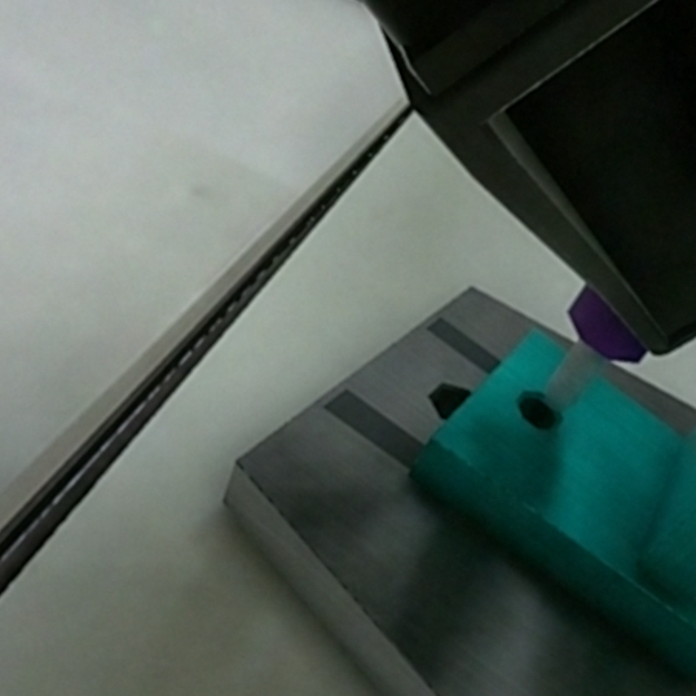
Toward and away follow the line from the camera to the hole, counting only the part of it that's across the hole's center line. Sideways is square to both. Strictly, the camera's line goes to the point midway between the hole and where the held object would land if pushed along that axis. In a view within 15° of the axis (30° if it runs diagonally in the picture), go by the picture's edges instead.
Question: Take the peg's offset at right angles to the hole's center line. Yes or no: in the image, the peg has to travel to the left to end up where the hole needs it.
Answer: Yes
